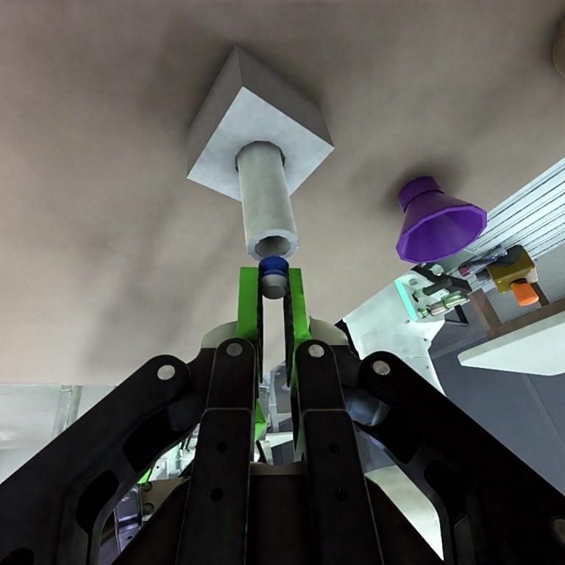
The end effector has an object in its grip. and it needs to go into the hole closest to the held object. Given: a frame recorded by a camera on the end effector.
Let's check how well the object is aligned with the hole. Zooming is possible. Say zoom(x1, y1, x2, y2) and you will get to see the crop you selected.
zoom(230, 210, 330, 310)
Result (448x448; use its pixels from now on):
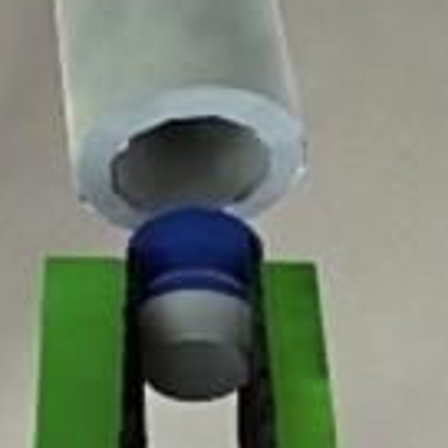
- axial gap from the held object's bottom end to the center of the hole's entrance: 4.0 mm
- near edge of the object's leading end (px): (189, 194)
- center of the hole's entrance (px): (191, 169)
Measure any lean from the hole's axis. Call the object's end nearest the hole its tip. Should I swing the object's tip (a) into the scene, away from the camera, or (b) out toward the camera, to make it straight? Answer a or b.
b
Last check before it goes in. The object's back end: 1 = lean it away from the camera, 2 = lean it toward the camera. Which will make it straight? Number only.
1
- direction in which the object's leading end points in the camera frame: [-0.02, -0.79, 0.62]
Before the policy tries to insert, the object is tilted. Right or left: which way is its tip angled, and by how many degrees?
Right, 6 degrees
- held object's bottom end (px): (195, 236)
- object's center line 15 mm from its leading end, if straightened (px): (215, 371)
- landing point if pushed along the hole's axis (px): (189, 202)
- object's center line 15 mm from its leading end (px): (195, 362)
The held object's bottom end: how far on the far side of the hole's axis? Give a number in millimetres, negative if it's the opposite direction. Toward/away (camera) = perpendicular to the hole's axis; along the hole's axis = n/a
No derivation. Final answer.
+5.1
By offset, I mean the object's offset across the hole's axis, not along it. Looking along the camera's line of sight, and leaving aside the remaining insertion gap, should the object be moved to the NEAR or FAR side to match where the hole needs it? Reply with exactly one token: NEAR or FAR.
NEAR
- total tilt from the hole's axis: 9 degrees
